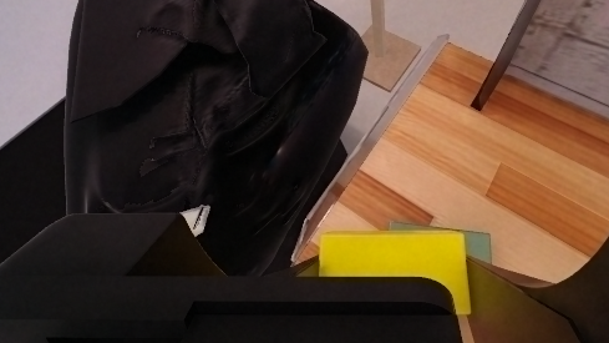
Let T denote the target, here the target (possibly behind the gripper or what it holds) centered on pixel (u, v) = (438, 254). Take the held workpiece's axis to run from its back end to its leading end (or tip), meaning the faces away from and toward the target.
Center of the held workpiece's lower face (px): (391, 263)
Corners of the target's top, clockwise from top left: (388, 220), (491, 232), (494, 292), (382, 276)
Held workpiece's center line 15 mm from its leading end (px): (392, 267)
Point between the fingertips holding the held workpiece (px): (390, 261)
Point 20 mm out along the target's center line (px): (442, 251)
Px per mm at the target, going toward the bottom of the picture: 2.0
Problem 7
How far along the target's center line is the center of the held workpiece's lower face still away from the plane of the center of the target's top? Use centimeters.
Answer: Hard to tell from nearly end-on: probably 1.5 to 3.7 cm. A look from the side would help.
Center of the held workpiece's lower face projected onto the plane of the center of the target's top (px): (392, 266)
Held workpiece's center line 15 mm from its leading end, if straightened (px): (391, 261)
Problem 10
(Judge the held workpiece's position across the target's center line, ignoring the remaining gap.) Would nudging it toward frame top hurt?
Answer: No
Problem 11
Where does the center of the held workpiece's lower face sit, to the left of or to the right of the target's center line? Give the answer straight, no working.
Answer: Left
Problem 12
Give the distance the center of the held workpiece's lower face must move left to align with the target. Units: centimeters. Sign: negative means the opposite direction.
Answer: -2.7
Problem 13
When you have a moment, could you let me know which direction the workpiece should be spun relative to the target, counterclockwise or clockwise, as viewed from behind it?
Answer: Clockwise
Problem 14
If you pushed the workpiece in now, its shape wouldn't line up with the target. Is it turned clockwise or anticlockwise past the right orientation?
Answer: It's turned anticlockwise past it.
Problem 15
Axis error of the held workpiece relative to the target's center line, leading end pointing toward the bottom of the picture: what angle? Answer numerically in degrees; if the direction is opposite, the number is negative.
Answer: -10
